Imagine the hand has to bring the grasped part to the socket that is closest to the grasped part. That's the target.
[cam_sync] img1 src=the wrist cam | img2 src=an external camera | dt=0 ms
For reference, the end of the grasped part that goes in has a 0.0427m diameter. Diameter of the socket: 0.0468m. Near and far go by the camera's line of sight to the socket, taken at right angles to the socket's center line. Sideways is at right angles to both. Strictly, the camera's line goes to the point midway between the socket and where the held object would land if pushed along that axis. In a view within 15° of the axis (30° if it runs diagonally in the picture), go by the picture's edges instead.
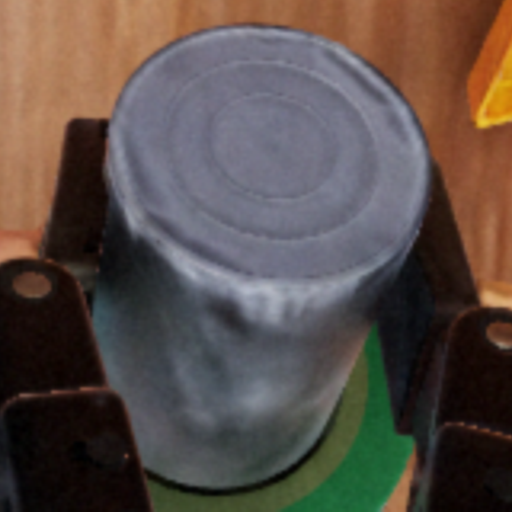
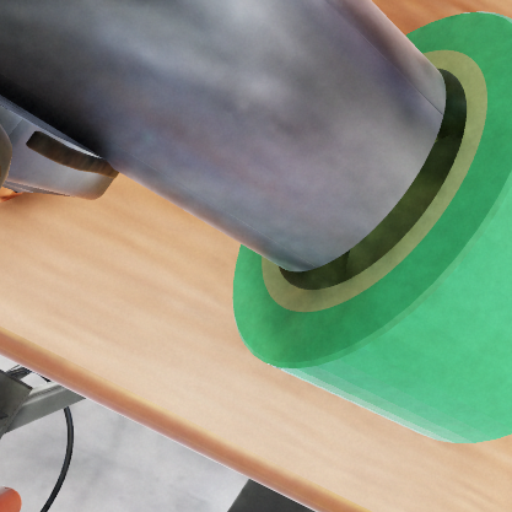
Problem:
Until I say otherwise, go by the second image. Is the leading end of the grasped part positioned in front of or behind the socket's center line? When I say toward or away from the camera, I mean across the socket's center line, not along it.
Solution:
in front
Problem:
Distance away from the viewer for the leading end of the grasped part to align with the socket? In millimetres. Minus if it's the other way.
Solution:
2.7
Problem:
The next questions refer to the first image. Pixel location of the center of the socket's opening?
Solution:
(209, 359)
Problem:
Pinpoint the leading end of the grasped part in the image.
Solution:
(210, 362)
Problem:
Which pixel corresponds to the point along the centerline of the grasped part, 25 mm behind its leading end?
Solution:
(232, 286)
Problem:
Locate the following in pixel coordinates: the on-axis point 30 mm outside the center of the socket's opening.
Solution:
(235, 273)
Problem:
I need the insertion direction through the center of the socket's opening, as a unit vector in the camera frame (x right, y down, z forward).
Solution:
[-0.13, 0.62, 0.77]
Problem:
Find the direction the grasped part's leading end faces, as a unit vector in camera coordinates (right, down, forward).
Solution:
[-0.13, 0.64, 0.75]
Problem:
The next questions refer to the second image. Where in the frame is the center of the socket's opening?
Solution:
(362, 172)
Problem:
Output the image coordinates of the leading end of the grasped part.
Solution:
(350, 162)
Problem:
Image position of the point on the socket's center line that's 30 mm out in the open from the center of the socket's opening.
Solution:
(218, 58)
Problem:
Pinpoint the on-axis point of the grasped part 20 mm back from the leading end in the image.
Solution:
(253, 85)
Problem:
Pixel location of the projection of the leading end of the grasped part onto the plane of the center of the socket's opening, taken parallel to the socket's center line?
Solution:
(369, 176)
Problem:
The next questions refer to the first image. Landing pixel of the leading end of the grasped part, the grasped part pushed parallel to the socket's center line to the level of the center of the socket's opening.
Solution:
(207, 374)
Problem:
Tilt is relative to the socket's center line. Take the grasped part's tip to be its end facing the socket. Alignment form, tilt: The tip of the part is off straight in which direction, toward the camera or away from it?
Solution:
The tip is off straight by 1.6° toward the camera.
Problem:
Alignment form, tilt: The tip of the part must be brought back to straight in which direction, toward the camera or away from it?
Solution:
The tip must be brought back 1.6° away from the camera.
